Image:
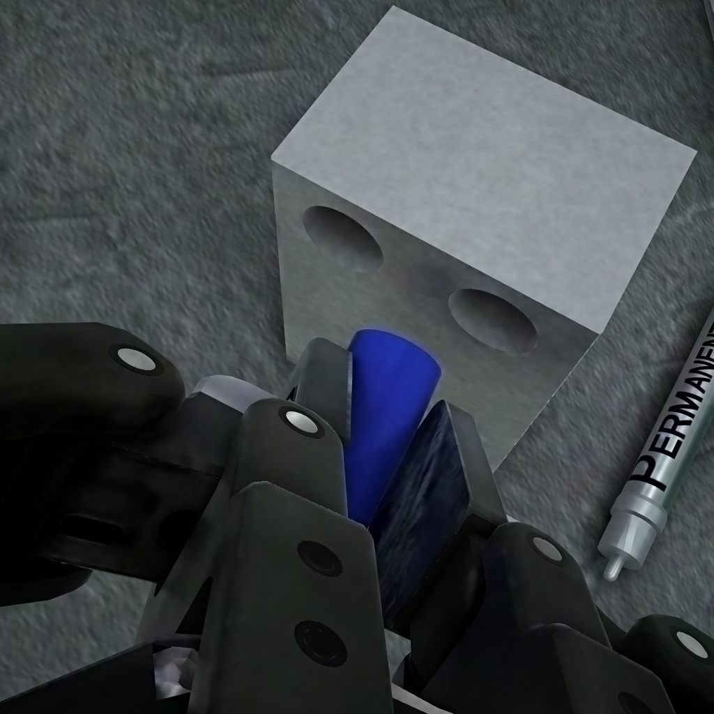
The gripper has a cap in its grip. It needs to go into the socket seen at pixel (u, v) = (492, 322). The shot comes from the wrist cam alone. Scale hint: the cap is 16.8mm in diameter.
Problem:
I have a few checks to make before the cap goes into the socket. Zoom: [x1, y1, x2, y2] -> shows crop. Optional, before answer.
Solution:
[150, 90, 570, 510]
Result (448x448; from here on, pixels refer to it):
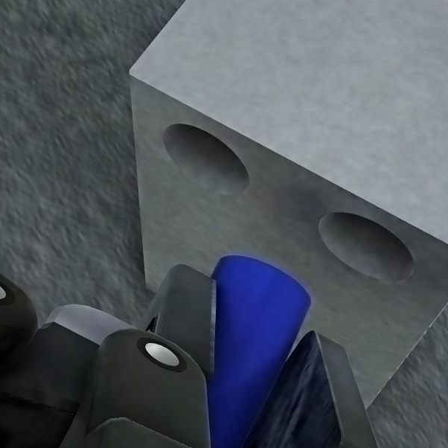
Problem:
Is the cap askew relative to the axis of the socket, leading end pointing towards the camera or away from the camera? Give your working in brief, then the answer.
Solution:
If it were straight, the cap would be seen about 67° from end-on
It's seen about 71° from end-on
Its back end leans 71 - 67 = 4° away from the camera, so its leading end points towards the camera
Answer: Towards
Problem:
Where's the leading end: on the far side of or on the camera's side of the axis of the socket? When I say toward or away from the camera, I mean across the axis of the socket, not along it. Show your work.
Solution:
Leading end at (265, 280), socket at (365, 247)
Gap along the axis ≈ 16.0 mm
Pushed straight in, it lands at (312, 207)
Its miss has a component of 7.2 px towards the camera
Scale that way ≈ 2.88 px/mm
Offset = 7.2 / 2.88 = 2.5 mm
Answer: Camera's side
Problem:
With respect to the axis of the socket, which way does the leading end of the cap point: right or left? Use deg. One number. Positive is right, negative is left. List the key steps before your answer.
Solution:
Leading end at (265, 280)
20 mm back along its center line: (212, 389)
If it were straight, that would be at (201, 381)
The difference has a component of 13.6 px right
At about 6.48 px/mm, that's 13.6 / 6.48 = 2.1 mm
Its back end leans asin(2.1 / 20) = 6° that way, so its leading end points left
Answer: -6
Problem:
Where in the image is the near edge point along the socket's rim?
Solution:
(381, 225)
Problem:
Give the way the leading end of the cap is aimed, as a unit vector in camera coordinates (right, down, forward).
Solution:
[0.43, -0.85, 0.30]
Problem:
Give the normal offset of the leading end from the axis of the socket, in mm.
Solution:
11.5 mm
